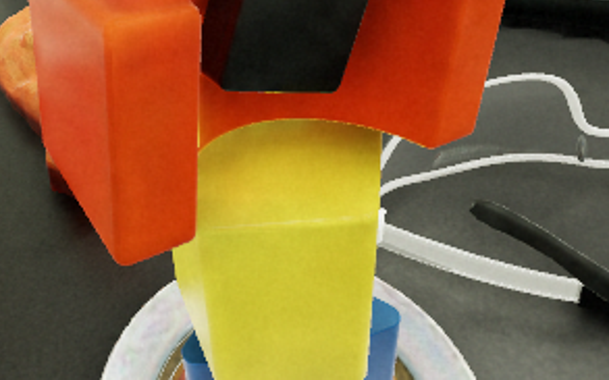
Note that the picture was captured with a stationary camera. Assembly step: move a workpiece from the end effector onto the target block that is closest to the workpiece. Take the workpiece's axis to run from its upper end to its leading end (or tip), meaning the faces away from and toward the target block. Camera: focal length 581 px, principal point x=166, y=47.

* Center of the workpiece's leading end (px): x=261, y=141
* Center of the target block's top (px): x=271, y=148
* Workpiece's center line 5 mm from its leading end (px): x=263, y=112
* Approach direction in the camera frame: [0.12, 0.88, 0.46]
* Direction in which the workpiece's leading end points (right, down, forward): [0.00, 0.92, 0.40]
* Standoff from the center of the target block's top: 0.70 cm
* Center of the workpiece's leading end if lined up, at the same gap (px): x=270, y=114
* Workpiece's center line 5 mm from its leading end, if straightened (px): x=260, y=114
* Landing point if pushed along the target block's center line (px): x=263, y=176

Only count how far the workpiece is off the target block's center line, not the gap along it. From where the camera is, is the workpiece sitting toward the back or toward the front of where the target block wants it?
front

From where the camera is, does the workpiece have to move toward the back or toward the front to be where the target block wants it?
back

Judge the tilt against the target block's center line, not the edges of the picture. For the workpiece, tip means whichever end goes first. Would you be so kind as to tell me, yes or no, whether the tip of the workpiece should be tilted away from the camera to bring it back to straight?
Yes
